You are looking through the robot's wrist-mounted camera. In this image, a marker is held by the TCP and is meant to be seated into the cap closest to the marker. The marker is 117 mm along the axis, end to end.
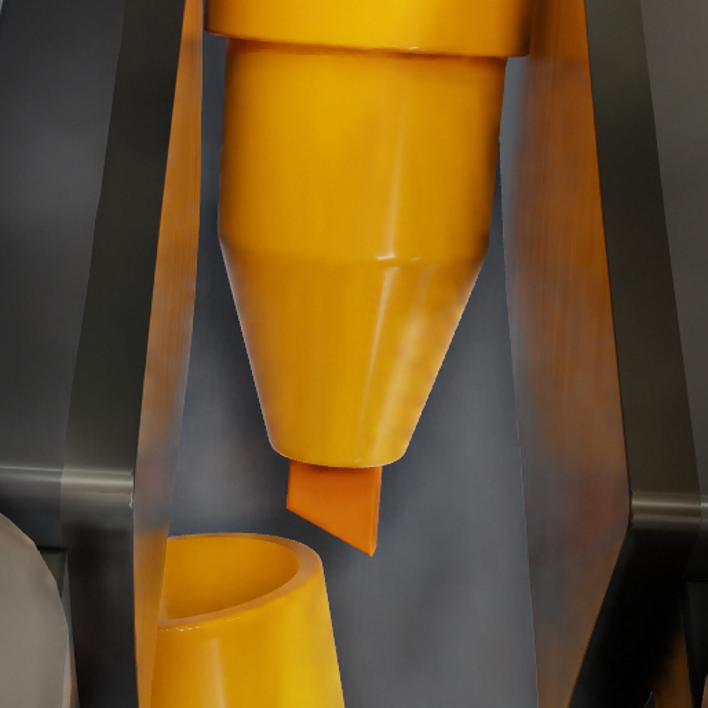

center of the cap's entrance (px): [172, 577]
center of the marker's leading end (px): [341, 548]
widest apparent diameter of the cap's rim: 259 px
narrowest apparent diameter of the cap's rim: 78 px
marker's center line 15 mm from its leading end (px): [362, 260]
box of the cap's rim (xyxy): [43, 537, 300, 623]
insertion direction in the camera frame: [0.10, 0.99, 0.05]
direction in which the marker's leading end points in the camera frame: [-0.07, 1.00, 0.05]
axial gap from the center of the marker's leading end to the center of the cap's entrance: 1.5 mm
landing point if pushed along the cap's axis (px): [344, 576]
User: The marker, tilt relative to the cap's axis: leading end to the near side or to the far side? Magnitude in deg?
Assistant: 1 degree to the far side
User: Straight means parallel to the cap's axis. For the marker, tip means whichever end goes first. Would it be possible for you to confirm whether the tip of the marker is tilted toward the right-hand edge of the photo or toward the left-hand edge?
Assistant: It is tilted toward the left-hand edge.
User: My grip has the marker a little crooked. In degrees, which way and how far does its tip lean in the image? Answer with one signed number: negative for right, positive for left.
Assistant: 10°
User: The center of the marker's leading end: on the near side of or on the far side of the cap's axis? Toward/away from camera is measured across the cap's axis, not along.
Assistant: near side
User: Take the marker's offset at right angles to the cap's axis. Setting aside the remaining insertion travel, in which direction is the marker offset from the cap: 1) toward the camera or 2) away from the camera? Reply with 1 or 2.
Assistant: 1
